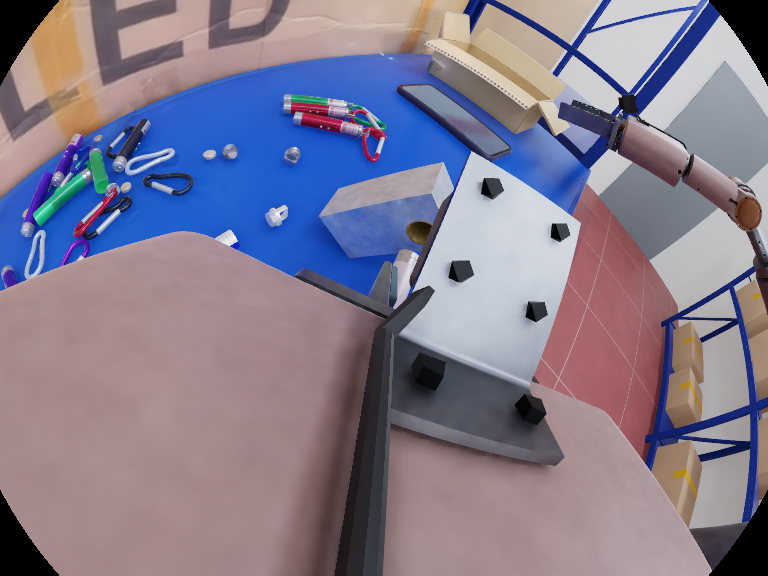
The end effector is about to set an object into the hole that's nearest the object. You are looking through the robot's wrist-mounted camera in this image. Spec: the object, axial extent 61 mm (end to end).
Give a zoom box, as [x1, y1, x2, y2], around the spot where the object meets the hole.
[380, 200, 480, 300]
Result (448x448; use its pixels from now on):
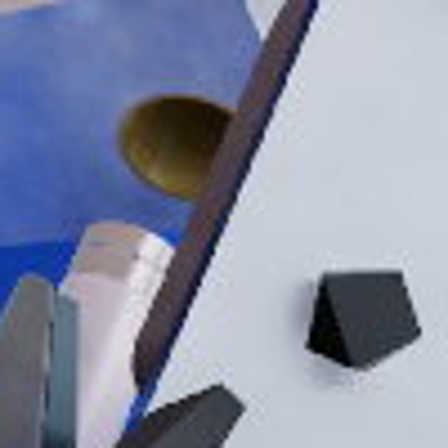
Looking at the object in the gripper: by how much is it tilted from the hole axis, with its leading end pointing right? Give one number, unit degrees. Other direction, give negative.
1.5
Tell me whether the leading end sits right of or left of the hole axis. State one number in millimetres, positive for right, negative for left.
-2
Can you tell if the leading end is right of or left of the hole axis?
left
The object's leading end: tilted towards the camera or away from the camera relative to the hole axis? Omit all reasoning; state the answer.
towards
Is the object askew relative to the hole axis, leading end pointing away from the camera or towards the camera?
towards
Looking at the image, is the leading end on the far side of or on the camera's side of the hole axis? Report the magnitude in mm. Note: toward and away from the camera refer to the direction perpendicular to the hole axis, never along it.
far side, 10 mm
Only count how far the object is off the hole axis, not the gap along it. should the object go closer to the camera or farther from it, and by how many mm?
closer to the camera, 10 mm
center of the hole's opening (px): [191, 150]
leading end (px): [136, 239]
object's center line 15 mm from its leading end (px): [91, 347]
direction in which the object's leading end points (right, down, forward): [0.38, -0.87, 0.33]
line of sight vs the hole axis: 45.4°
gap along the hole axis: 7 mm
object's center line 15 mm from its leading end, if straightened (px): [99, 335]
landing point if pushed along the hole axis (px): [152, 196]
